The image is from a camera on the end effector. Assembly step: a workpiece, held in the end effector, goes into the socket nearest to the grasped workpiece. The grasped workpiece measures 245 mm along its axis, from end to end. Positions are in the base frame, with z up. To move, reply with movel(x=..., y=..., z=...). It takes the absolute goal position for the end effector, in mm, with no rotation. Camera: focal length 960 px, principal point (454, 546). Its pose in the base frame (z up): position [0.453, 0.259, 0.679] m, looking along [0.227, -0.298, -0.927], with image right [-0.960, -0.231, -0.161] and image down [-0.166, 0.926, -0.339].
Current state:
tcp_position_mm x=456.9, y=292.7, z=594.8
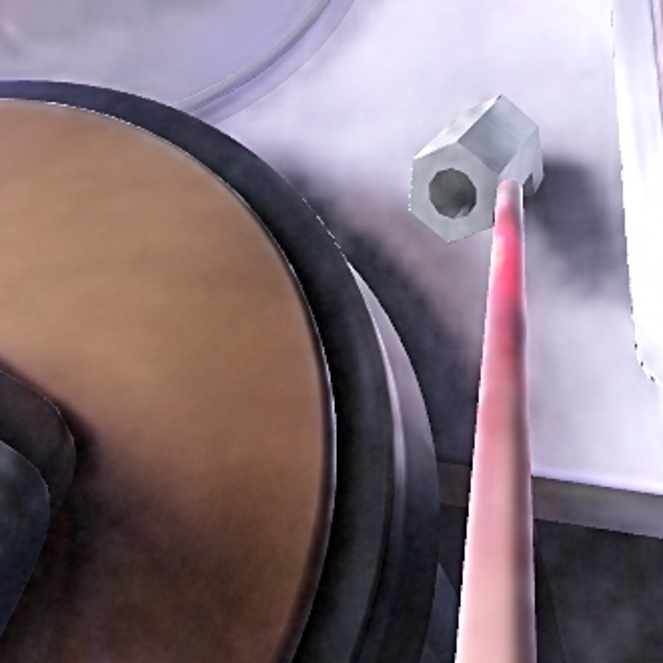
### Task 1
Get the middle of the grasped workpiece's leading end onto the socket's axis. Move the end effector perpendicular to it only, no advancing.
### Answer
movel(x=472.4, y=294.4, z=592.5)

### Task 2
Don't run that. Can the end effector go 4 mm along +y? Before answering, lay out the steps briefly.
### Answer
Now at x=456.9, y=292.7, z=594.8
Move by x=0.0, y=4.0, z=0.0
x: 456.9 + 0.0 = 456.9
y: 292.7 + 4.0 = 296.7
z: 594.8 + 0.0 = 594.8
Answer: movel(x=456.9, y=296.7, z=594.8)
